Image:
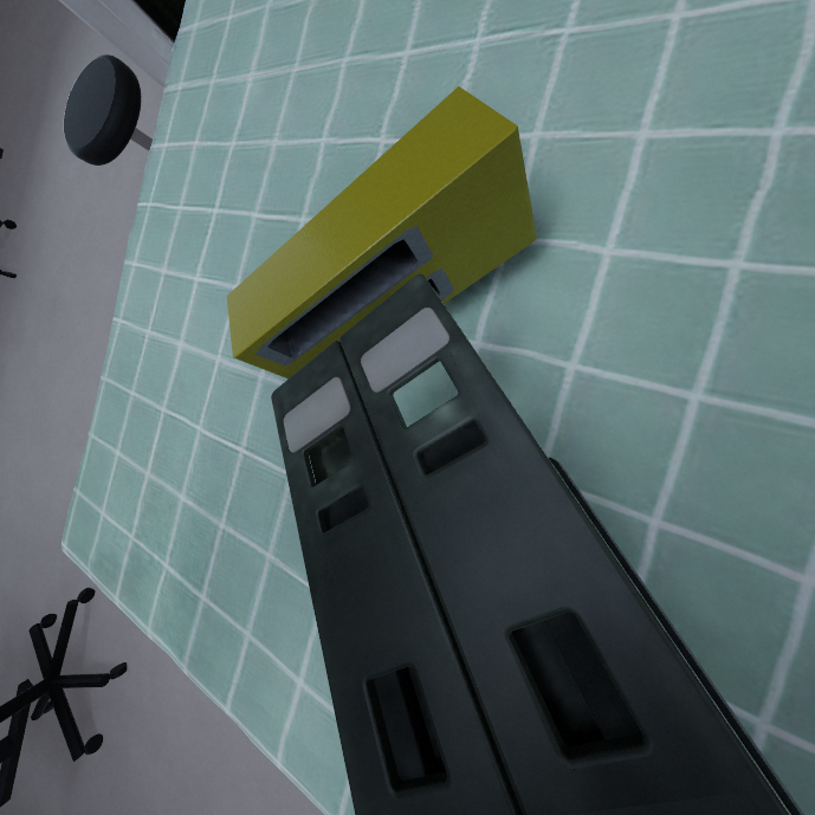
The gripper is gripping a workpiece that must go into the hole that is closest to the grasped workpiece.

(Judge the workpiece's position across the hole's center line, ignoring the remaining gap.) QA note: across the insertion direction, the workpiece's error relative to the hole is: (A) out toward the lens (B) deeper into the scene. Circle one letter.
A
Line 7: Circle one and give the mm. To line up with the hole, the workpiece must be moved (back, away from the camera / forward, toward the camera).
Back, away from the camera, 7.4 mm
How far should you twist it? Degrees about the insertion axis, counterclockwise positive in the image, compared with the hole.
-3
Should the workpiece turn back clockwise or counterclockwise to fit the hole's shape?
clockwise
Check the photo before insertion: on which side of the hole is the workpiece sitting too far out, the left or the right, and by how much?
The left, 2.3 mm
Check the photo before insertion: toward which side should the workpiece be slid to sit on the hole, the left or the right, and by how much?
The right, 2.3 mm
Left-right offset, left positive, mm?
2.3 mm
